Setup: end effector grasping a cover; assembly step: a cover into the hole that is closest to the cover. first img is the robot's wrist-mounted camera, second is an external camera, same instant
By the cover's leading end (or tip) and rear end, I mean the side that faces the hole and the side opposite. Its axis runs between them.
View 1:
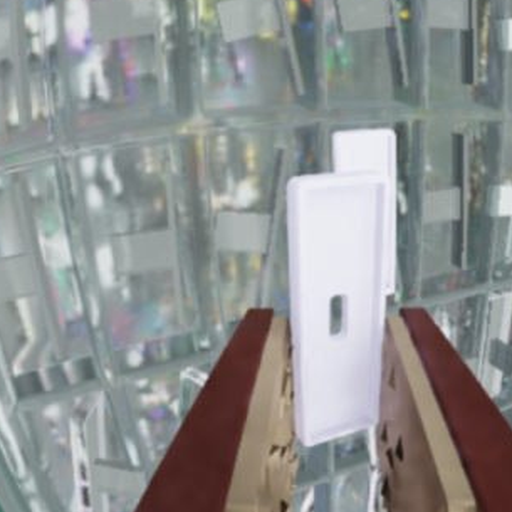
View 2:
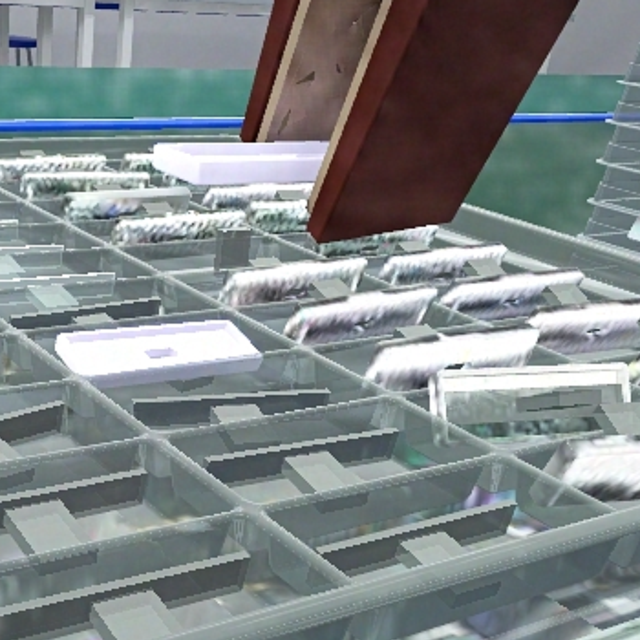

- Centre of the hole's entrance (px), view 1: (270, 237)
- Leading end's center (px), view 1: (332, 312)
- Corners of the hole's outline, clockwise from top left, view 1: (205, 133), (319, 122), (324, 323), (227, 347)
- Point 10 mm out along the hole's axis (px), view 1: (291, 252)
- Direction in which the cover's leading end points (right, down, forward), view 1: [-0.45, -0.44, 0.78]
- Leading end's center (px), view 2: (282, 173)
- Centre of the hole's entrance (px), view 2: (237, 386)
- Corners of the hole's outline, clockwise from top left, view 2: (87, 379), (300, 350), (383, 394), (158, 432)
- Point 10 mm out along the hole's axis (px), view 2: (244, 325)
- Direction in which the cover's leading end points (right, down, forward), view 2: [-0.08, 0.91, 0.40]
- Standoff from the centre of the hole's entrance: 34 mm
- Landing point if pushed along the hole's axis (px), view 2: (255, 396)
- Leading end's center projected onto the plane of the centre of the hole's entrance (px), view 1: (248, 243)

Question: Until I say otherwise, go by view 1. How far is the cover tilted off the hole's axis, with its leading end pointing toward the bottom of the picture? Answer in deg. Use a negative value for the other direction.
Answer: 0

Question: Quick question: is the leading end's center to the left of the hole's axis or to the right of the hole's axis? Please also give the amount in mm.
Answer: Left, 4 mm

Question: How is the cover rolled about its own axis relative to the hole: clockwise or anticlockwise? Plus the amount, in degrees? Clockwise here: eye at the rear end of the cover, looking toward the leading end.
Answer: Clockwise, 1 deg

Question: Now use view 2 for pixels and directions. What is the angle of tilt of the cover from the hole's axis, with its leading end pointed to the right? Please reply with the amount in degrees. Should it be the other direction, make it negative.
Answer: 0

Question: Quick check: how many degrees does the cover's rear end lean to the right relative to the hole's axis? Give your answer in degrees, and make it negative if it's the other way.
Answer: 0
